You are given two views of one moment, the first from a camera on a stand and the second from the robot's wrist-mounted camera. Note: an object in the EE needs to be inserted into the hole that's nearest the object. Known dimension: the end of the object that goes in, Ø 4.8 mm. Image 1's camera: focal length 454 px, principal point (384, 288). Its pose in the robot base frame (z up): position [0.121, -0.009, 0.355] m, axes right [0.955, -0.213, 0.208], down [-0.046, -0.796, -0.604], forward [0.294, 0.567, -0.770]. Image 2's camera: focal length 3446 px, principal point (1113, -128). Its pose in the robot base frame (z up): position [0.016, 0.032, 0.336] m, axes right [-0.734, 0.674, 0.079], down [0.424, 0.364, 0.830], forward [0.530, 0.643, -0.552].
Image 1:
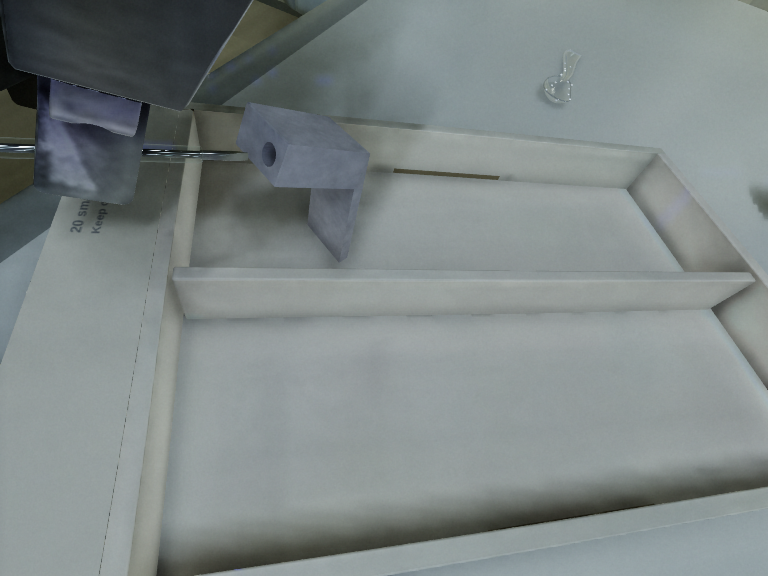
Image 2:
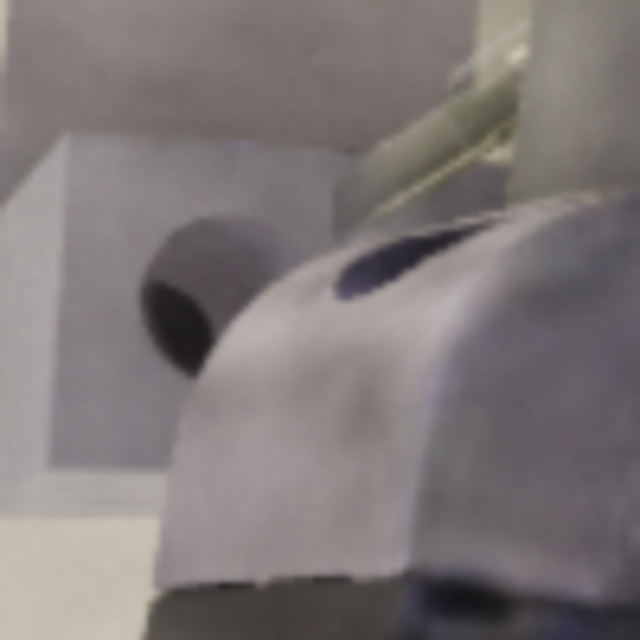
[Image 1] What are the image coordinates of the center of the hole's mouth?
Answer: (268, 154)
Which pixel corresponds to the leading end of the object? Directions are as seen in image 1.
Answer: (247, 156)
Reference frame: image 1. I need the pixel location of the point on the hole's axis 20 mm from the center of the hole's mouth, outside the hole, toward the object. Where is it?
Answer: (205, 148)
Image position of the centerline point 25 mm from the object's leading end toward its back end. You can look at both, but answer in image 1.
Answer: (155, 153)
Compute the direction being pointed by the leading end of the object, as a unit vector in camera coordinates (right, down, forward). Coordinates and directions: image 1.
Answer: [0.88, -0.10, 0.46]
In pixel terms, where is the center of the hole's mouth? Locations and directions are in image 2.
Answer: (228, 298)
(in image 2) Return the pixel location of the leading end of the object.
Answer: (337, 215)
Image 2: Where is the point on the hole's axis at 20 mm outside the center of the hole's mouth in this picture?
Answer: (319, 239)
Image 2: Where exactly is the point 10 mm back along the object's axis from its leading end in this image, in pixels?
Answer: (455, 138)
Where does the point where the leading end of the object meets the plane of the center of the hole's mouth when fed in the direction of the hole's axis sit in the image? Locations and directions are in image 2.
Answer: (317, 228)
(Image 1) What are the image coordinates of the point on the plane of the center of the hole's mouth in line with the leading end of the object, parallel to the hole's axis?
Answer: (259, 157)
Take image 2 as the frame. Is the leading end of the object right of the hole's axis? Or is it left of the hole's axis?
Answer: right
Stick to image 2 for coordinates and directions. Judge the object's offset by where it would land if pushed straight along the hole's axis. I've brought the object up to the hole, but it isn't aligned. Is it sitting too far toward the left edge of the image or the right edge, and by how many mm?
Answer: The right edge, 3.6 mm
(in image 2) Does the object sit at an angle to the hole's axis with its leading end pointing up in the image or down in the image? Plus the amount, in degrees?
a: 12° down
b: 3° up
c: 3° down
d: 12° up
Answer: a
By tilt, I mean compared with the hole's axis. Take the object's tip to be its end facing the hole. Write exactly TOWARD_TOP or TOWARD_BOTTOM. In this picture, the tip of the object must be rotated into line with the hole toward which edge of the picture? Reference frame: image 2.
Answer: TOWARD_TOP
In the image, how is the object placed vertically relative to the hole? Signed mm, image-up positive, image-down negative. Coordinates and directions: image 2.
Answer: +3.2 mm
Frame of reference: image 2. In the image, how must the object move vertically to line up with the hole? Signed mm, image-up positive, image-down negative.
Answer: -3.2 mm
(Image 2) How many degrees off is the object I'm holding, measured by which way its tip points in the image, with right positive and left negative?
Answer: -16°
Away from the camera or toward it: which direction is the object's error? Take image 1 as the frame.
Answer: Away from the camera.
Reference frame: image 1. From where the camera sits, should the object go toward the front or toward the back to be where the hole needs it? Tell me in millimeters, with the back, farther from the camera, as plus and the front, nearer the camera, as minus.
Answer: -4.7 mm
